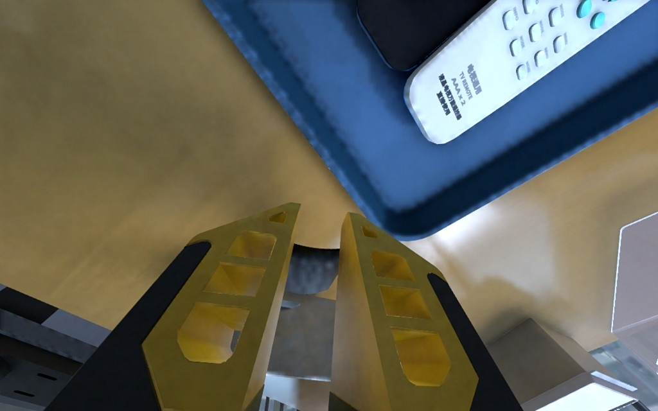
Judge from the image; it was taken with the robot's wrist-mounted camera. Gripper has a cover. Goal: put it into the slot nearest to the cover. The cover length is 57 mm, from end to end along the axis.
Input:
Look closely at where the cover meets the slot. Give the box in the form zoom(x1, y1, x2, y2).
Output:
zoom(240, 200, 390, 350)
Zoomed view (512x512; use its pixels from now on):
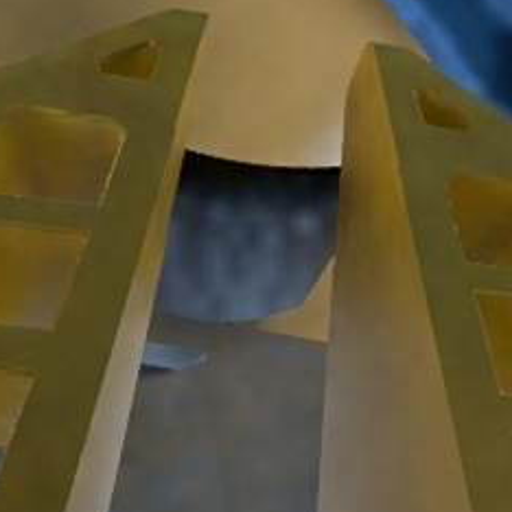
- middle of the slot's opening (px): (110, 355)
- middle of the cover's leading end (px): (203, 302)
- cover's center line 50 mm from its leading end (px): (237, 188)
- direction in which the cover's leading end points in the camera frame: [-0.19, 0.60, 0.78]
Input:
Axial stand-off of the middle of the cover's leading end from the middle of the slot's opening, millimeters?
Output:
Can't tell exactly when looking along the axis: probably 11 to 28 mm. A side view would help.
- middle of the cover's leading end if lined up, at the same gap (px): (126, 333)
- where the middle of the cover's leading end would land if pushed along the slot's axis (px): (181, 326)
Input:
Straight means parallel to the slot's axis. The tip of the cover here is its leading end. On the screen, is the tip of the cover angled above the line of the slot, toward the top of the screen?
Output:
No
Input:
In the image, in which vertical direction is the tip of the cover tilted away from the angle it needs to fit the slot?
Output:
Down
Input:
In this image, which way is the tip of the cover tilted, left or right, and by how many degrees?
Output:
Right, 9 degrees
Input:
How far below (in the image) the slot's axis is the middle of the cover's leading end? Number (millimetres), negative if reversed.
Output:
-6.4
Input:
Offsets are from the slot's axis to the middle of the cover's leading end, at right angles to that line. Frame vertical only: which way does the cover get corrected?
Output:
Toward the bottom
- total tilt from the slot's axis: 9°
